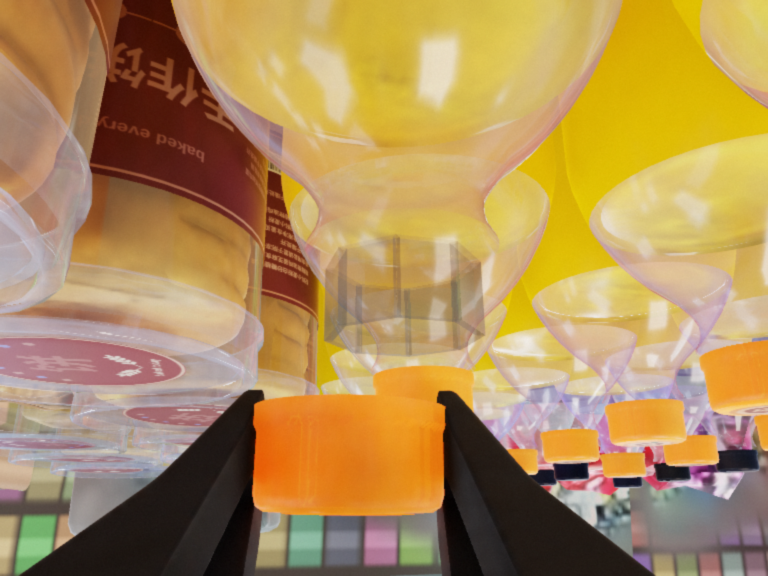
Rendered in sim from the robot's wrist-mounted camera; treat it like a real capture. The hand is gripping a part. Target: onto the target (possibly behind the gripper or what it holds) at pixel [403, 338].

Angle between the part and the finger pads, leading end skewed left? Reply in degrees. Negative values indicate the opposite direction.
0

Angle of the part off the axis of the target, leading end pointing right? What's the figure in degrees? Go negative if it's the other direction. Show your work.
Leading end at (350, 408)
10 mm back along its center line: (349, 471)
If it were straight, that would be at (350, 471)
The difference has a component of 1.0 px left
At about 6.22 px/mm, that's 1.0 / 6.22 = 0.2 mm
Its back end leans asin(0.2 / 10) = 1° that way, so its leading end points right
Final answer: +1

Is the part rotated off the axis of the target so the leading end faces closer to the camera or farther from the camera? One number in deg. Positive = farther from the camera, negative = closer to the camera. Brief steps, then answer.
If it were straight, the part would be seen about 81° from end-on
It's seen about 83° from end-on
Its back end leans 83 - 81 = 2° farther from the camera, so its leading end points closer to the camera
Final answer: -2

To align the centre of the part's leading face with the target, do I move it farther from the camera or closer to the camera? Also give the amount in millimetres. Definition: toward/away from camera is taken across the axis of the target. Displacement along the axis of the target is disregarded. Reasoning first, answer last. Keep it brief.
Leading end at (350, 408), target at (403, 338)
Gap along the axis ≈ 10.5 mm
Pushed straight on, it lands at (351, 347)
Its miss has a component of 8.7 px farther from the camera
Scale that way ≈ 1.51 px/mm
Offset = 8.7 / 1.51 = 5.8 mm
Final answer: closer, 5.8 mm

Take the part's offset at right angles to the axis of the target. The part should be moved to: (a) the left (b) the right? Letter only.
b

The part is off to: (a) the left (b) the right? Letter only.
a
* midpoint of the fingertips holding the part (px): (351, 416)
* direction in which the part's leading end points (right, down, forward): [0.01, -0.95, 0.31]
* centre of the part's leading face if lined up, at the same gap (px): (405, 402)
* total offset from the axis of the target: 10.5 mm
